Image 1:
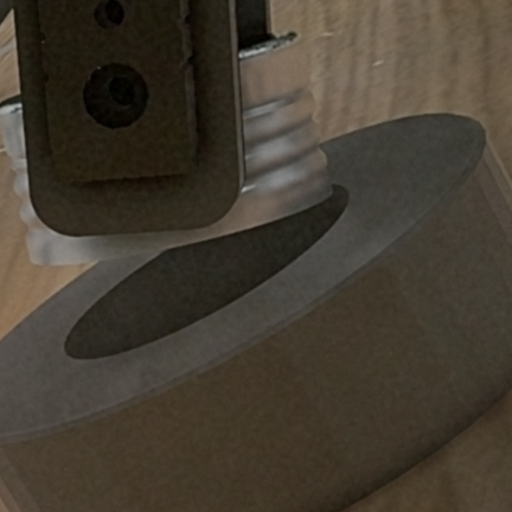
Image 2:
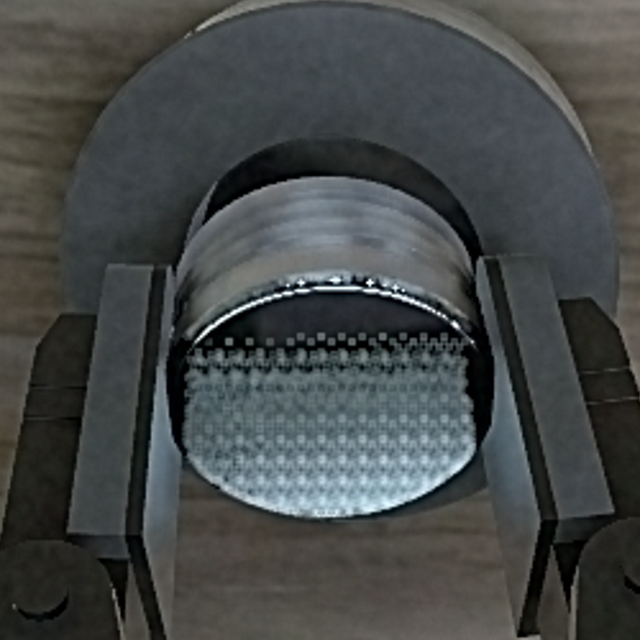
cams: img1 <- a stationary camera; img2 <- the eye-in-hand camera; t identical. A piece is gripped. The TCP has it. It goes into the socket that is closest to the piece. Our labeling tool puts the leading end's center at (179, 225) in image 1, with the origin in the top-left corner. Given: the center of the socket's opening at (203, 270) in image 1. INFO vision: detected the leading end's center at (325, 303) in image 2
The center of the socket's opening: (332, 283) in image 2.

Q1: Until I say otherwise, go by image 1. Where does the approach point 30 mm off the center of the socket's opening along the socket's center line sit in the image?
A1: (74, 45)
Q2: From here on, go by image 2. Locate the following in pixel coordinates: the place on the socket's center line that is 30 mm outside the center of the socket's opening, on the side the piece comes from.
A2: (297, 389)
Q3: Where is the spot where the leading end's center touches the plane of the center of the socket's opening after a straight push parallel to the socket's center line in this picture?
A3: (331, 285)
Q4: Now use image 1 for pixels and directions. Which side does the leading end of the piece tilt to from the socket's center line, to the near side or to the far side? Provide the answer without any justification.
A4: Near side
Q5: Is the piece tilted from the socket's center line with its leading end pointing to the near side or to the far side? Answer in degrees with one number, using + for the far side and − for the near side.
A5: -5
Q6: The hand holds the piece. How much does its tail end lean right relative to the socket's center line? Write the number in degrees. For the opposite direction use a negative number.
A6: 17
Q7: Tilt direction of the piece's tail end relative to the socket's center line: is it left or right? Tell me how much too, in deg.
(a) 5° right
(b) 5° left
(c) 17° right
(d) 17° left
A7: c
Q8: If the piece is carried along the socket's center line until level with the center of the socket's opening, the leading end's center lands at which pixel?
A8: (205, 269)
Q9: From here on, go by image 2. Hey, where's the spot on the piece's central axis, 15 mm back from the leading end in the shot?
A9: (330, 388)
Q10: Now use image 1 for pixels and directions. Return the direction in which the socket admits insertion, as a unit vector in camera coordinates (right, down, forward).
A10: [0.52, 0.82, 0.25]
